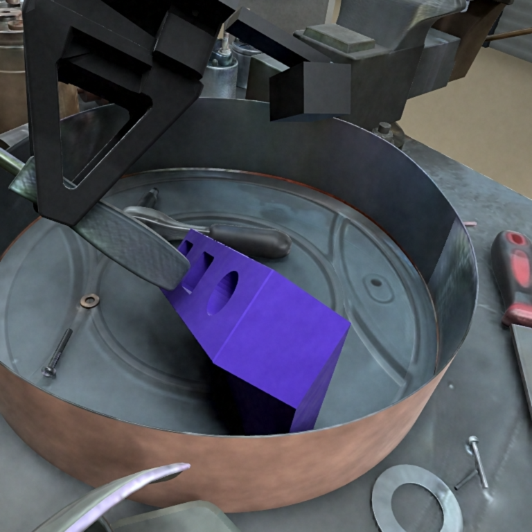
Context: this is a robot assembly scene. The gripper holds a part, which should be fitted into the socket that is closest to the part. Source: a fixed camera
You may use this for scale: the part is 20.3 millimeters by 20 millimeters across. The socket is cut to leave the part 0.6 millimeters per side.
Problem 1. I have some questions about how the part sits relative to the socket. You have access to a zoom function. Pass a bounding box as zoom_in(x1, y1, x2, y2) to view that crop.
zoom_in(70, 170, 270, 370)
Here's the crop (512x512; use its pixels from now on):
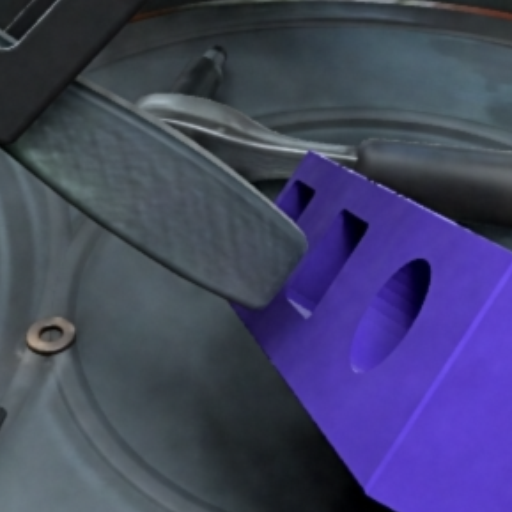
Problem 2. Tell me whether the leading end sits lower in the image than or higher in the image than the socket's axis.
Lower
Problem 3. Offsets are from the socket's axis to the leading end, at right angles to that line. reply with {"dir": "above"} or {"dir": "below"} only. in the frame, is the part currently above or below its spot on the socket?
{"dir": "below"}
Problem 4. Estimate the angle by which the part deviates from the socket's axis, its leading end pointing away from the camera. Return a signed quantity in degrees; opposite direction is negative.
0
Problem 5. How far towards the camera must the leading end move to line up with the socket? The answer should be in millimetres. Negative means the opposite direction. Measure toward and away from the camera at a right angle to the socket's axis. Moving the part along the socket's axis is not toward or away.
-3.6
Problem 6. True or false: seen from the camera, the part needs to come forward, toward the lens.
False
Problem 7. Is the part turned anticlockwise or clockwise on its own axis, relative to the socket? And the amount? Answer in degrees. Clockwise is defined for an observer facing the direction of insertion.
3 deg clockwise
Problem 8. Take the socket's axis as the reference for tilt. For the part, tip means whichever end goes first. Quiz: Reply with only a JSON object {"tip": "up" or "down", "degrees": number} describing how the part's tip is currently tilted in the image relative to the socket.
{"tip": "down", "degrees": 2}
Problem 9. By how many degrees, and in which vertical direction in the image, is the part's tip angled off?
2° down
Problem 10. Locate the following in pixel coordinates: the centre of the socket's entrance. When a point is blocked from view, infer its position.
[325, 261]
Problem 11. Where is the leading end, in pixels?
[284, 272]
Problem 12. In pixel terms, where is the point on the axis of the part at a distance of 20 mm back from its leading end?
[194, 213]
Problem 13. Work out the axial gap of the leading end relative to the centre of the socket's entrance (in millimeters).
6.8
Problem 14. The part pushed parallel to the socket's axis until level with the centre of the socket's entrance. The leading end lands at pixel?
[313, 290]
